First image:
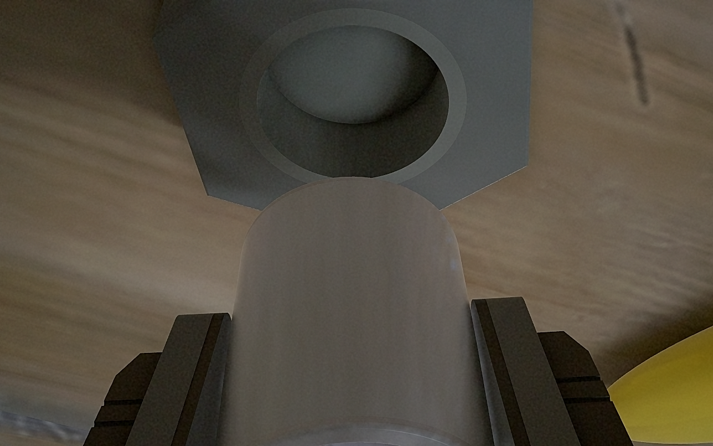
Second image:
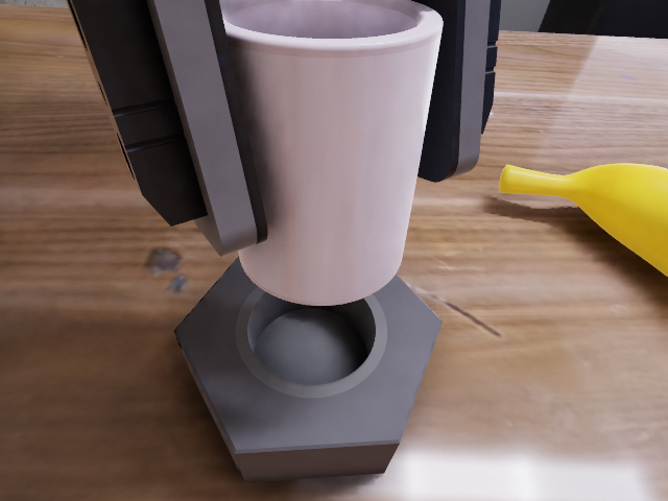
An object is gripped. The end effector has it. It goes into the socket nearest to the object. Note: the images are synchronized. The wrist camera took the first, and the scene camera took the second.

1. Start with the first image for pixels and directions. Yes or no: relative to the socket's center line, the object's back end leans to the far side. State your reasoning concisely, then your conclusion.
If it were straight, the object would be seen about 48° from end-on
It's seen about 42° from end-on
Its back end leans 48 - 42 = 6° to the near side, so its leading end points to the far side
Answer: no
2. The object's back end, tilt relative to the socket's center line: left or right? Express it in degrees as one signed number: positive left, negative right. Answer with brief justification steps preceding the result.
Leading end at [350, 263]
30 mm back along its center line: [354, 420]
If it were straight, that would be at [349, 435]
The difference has a component of 4.6 px right
At about 7.76 px/mm, that's 4.6 / 7.76 = 0.6 mm
Its back end leans asin(0.6 / 30) = 1° that way, so its leading end points left
Answer: -1
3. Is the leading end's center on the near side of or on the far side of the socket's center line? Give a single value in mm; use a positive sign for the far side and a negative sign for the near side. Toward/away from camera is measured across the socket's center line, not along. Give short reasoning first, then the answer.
The first image: leading end at [350, 263], socket at [352, 108]
The second image: leading end at [321, 246], socket at [312, 324]
Let g be the gap along the axis, d the offset away from the first image's camera, and s the offset to the right in the first image
s ≈ -0.3 mm
In the first image it looks 23.8 mm out along the axis: 0.61 g + 0.79 d = 23.8
In the second image it looks 16.2 mm out along the axis: 0.54 g - 0.75 d + 0.38 s = 16.2
Solving: g = 34.8 mm, d = 3.3 mm
Answer: 3.3
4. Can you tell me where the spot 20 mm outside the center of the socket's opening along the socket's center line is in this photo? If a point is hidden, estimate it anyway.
[352, 183]
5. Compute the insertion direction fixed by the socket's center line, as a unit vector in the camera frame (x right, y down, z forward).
[0.00, -0.72, 0.70]
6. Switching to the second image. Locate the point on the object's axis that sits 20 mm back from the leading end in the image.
[321, 160]
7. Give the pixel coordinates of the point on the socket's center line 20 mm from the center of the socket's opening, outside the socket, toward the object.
[314, 279]
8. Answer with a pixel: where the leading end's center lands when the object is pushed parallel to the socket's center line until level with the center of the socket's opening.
[316, 334]
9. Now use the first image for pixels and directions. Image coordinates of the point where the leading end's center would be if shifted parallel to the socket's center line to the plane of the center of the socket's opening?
[351, 122]
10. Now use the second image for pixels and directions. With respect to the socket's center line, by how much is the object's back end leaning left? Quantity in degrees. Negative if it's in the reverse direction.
2
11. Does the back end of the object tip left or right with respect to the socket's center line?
left
